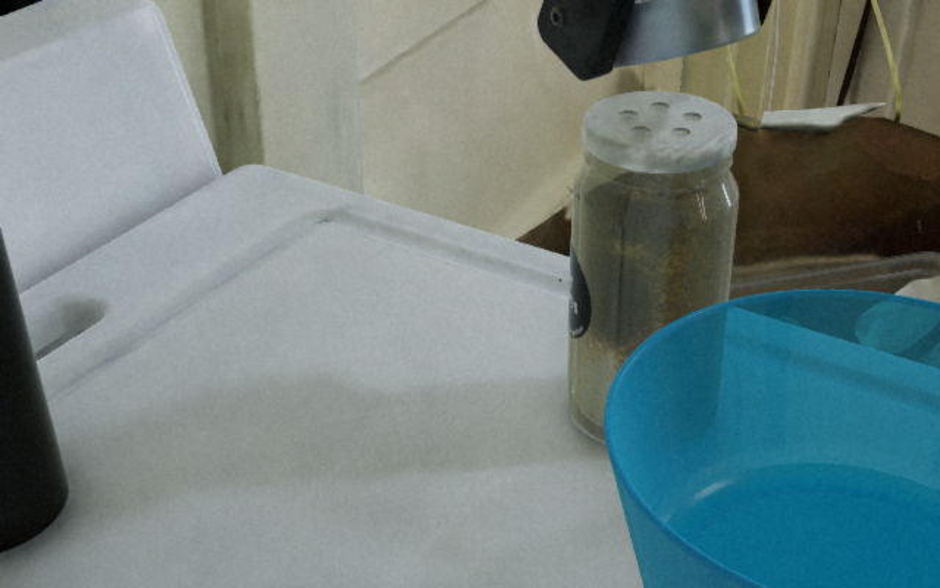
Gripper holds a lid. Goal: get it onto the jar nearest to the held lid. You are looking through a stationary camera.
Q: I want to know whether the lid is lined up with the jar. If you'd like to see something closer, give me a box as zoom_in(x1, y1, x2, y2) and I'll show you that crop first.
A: zoom_in(520, 0, 790, 270)
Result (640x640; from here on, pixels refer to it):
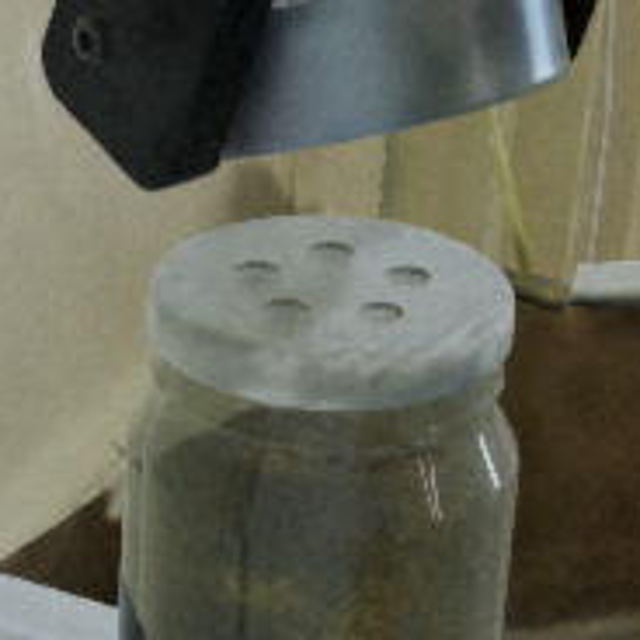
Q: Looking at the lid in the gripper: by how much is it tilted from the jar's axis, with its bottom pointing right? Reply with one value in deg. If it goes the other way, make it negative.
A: 14
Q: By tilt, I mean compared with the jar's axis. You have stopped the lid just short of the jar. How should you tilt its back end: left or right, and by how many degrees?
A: Right, 14°
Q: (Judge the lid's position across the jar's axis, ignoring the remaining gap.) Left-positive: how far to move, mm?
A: 1.1 mm
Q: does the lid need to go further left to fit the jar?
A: yes
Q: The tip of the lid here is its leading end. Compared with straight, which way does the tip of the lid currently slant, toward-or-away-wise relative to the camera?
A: Toward the camera
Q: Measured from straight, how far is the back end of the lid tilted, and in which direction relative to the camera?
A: 15°, away from the camera
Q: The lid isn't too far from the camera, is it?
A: Yes, it is.
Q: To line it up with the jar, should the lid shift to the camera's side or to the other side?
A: the camera's side
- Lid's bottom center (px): [354, 116]
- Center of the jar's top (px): [332, 283]
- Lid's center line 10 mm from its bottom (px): [337, 19]
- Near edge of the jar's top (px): [326, 363]
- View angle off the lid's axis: 84°
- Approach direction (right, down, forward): [0.01, 0.85, 0.53]
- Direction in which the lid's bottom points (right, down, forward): [0.21, 0.95, 0.25]
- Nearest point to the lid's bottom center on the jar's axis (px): [342, 122]
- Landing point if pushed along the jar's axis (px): [343, 276]
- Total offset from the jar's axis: 2.2 mm
